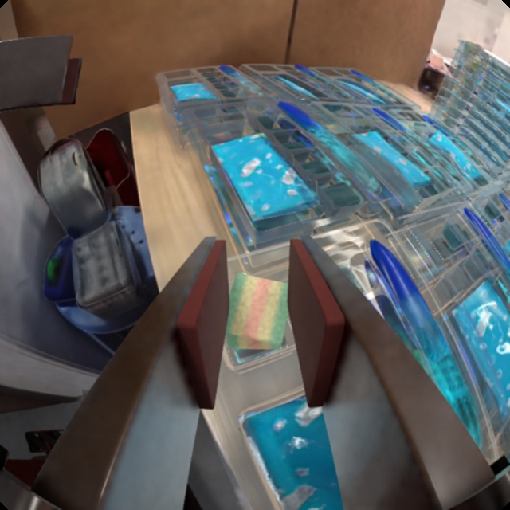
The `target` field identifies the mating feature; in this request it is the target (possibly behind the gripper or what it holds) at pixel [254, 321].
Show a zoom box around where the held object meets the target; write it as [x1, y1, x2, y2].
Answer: [180, 250, 320, 390]
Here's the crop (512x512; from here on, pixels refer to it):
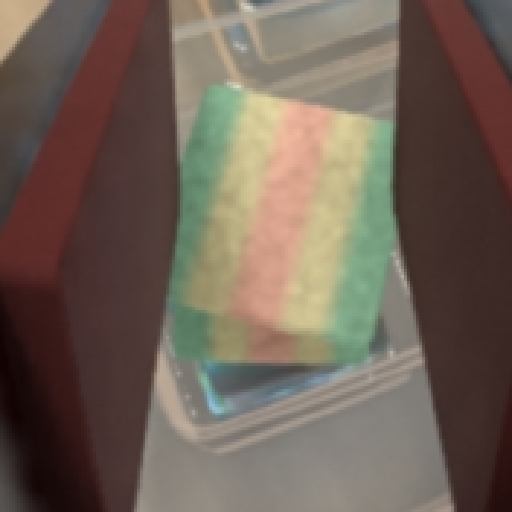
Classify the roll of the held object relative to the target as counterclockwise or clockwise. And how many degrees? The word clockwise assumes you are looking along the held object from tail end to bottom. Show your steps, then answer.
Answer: Across its bottom, its midline runs from (177, 190) to (393, 240)
Matched to the target, that would run from (172, 214) to (395, 216)
So it's rolled about 13° clockwise
Answer: Clockwise, 13°
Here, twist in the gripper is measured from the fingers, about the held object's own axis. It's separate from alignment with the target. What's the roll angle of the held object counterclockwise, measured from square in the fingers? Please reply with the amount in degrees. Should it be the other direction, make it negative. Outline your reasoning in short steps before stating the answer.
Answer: Across its bottom, its midline runs from (177, 190) to (393, 240)
Square in the fingers, that would run from (172, 216) to (394, 213)
So it's rolled about 15° clockwise
Answer: -15
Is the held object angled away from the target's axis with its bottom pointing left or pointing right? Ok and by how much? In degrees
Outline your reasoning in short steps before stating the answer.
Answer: Bottom at (283, 216)
10 mm back along its center line: (284, 173)
If it were straight, that would be at (293, 173)
The difference has a component of 8.2 px left
At about 12.12 px/mm, that's 8.2 / 12.12 = 0.7 mm
Its tail end leans asin(0.7 / 10) = 4° that way, so its bottom points right
Answer: Right, 4°
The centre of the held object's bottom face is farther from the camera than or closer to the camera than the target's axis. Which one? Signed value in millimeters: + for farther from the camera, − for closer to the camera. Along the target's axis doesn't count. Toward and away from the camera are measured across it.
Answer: -0.2
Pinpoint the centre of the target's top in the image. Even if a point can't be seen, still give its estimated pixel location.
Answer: (273, 261)
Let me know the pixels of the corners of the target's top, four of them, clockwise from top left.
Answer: (181, 165), (366, 172), (371, 361), (170, 356)
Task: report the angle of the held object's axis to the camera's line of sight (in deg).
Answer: 21°
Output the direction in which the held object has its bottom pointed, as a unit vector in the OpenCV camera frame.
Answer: [0.00, 0.55, 0.83]
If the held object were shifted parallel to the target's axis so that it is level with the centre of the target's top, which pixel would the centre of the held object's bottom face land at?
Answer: (273, 263)
